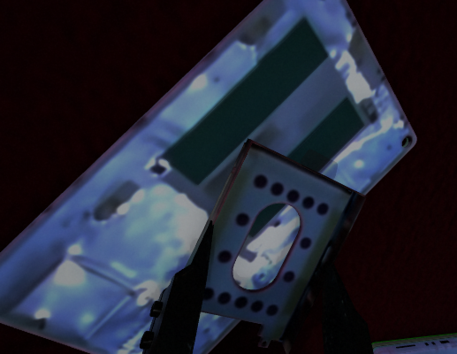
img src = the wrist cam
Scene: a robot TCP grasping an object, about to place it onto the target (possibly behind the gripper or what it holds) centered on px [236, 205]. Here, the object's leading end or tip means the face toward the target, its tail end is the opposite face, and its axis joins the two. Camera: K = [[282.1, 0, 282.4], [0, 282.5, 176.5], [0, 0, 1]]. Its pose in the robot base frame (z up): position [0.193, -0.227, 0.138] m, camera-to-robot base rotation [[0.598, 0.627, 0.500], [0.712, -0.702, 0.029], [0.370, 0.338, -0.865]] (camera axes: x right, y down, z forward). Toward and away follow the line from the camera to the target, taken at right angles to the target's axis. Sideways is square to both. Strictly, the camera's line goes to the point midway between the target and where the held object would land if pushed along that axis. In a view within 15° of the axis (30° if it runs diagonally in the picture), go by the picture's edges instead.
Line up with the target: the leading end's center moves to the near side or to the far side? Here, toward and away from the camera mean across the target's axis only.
near side

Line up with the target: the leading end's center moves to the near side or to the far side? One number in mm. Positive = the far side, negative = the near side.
-29.8

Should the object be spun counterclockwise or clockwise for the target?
Clockwise

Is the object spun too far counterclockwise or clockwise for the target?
Counterclockwise

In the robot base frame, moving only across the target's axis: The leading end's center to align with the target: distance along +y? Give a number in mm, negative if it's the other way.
+9.3

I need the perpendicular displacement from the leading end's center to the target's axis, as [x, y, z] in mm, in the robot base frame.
[-28.3, 9.3, 0.0]

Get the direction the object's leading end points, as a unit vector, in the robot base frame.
[0.14, -0.05, -0.99]

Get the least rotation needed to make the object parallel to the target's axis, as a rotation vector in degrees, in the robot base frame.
[3, 8, 0]

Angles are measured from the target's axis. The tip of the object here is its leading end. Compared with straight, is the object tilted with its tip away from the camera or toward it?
It's tilted with its tip away from the camera.

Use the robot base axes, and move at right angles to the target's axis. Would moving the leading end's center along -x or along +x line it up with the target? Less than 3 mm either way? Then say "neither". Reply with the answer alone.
-x

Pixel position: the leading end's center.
[263, 255]

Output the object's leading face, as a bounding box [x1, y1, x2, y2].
[156, 137, 357, 350]

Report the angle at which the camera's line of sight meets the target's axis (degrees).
28.8 degrees

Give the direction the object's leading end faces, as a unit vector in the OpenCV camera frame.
[-0.31, -0.21, 0.93]

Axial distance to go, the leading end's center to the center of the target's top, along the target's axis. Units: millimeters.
10.8 mm

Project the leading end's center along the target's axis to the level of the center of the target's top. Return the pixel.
[257, 244]

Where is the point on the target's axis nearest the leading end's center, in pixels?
[240, 214]

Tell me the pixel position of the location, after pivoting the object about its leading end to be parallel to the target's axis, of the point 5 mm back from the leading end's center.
[266, 261]

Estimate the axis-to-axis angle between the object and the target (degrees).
8.7 degrees
